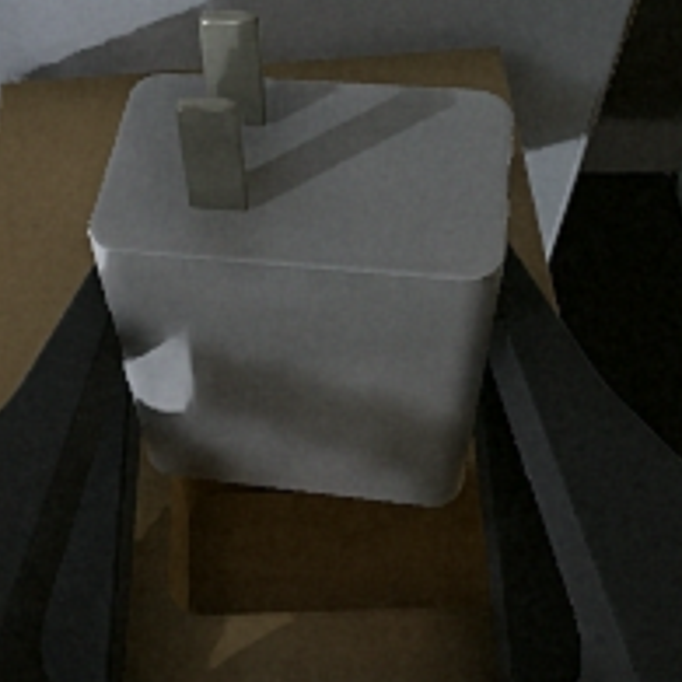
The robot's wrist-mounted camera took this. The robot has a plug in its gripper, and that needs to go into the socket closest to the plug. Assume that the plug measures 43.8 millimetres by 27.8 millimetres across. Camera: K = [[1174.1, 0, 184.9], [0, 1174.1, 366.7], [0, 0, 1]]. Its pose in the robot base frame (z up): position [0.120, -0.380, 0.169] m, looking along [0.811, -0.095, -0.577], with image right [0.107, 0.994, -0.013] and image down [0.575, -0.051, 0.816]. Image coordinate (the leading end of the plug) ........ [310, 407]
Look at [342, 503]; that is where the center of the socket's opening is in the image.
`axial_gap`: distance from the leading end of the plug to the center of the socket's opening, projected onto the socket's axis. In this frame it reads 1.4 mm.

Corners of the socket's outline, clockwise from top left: [172, 416], [501, 400], [537, 604], [168, 616]
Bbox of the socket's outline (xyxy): [168, 400, 537, 616]
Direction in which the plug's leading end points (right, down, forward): [0.10, 0.56, 0.82]
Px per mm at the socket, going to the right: 7.4
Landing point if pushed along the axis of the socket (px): [310, 413]
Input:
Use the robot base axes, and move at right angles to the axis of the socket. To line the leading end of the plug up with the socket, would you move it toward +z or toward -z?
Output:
+z
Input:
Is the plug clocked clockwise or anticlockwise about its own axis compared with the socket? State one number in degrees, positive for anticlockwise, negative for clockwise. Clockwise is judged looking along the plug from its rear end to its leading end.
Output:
-11
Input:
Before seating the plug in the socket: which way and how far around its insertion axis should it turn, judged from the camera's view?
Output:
counterclockwise 11°
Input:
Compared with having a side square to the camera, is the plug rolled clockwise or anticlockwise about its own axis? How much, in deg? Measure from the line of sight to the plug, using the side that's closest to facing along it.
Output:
Clockwise, 9 degrees
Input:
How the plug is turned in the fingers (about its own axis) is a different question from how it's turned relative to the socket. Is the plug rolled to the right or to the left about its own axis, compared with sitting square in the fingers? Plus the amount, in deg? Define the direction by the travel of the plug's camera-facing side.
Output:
Left, 8 degrees
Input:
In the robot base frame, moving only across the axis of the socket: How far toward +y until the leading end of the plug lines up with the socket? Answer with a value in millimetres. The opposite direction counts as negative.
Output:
3.6
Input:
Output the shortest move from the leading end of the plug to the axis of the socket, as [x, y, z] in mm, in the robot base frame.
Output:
[0.0, 3.6, 15.0]
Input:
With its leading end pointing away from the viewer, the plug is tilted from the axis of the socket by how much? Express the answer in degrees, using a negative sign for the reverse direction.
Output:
1
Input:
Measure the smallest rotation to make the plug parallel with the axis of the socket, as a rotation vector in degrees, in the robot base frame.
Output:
[0, -1, 0]
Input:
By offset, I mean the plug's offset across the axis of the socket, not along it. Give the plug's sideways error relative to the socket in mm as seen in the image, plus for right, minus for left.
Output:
-4.3 mm
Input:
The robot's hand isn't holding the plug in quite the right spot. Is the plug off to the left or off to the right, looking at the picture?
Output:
It's off to the left.
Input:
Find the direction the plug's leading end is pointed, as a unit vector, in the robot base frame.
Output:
[1.00, 0.00, -0.02]
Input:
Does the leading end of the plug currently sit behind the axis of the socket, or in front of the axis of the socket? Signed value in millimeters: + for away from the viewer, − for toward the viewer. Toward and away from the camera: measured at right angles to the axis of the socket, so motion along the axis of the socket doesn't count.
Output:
14.8
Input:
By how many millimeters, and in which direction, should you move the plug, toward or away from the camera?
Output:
14.8 mm toward the camera
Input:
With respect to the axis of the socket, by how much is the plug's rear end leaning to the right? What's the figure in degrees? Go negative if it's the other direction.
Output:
0
